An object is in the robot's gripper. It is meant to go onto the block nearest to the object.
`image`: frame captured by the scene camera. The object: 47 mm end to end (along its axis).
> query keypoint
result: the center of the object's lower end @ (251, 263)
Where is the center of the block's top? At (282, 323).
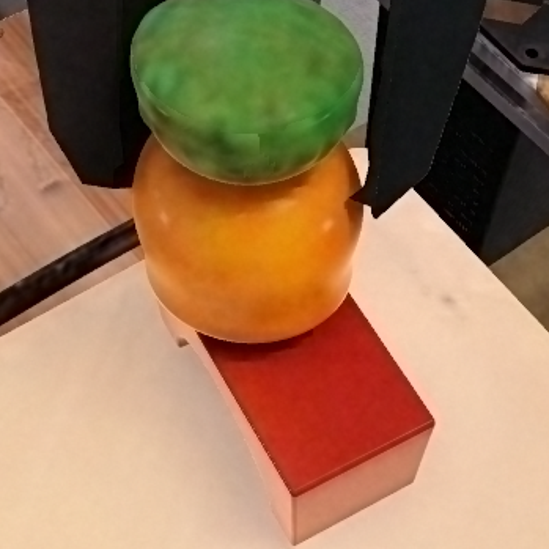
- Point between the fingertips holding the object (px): (250, 203)
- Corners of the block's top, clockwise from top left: (136, 231), (275, 179), (439, 422), (292, 498)
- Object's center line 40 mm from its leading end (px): (246, 68)
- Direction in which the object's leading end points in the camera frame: [-0.14, 0.50, 0.86]
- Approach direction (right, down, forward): [-0.11, 0.42, 0.90]
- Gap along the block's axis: 4 mm
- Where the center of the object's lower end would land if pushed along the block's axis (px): (252, 274)
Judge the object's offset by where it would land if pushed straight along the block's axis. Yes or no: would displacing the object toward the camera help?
Yes
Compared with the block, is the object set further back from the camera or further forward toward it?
Further back
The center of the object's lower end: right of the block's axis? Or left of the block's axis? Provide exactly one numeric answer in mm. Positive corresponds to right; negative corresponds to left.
-5
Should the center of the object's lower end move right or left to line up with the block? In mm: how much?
Right, 5 mm
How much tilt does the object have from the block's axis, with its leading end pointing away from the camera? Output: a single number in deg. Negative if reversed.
-5
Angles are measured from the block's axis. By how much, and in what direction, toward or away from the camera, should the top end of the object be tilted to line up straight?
5° toward the camera
